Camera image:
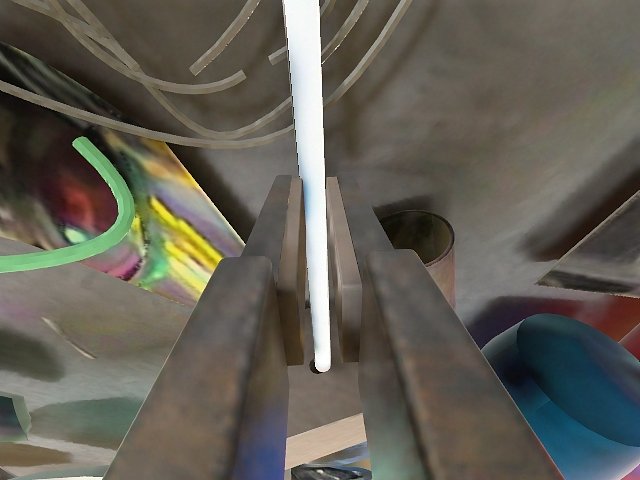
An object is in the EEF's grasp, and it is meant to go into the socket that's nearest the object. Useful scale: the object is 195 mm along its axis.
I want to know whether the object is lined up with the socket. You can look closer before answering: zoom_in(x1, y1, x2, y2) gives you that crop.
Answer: zoom_in(260, 320, 360, 420)
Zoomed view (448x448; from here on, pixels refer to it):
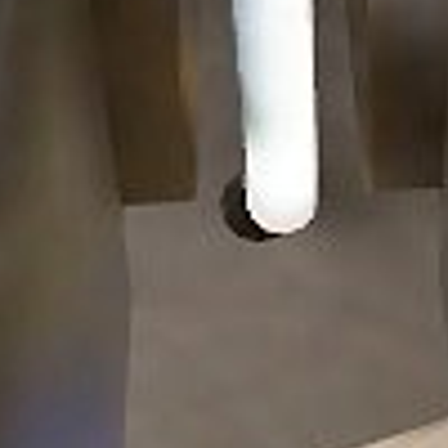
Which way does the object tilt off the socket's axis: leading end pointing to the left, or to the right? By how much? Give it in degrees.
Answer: Right, 1 degree
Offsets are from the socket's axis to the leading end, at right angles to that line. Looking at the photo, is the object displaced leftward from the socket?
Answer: No
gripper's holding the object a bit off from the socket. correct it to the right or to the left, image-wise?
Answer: to the left
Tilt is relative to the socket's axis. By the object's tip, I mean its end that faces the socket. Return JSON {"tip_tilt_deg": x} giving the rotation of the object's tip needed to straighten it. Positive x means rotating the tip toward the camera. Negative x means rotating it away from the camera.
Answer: {"tip_tilt_deg": -4}
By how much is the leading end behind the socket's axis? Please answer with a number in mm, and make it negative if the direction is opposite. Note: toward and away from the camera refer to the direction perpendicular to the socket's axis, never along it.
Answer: -1
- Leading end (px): (282, 203)
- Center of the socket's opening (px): (258, 204)
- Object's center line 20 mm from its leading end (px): (276, 98)
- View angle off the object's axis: 31 degrees
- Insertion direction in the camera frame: [0.01, 0.75, 0.66]
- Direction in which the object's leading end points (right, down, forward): [0.04, 0.80, 0.60]
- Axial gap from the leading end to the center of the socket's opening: 1 mm
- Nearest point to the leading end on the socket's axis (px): (258, 199)
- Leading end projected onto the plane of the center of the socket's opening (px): (282, 207)
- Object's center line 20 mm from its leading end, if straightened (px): (281, 111)
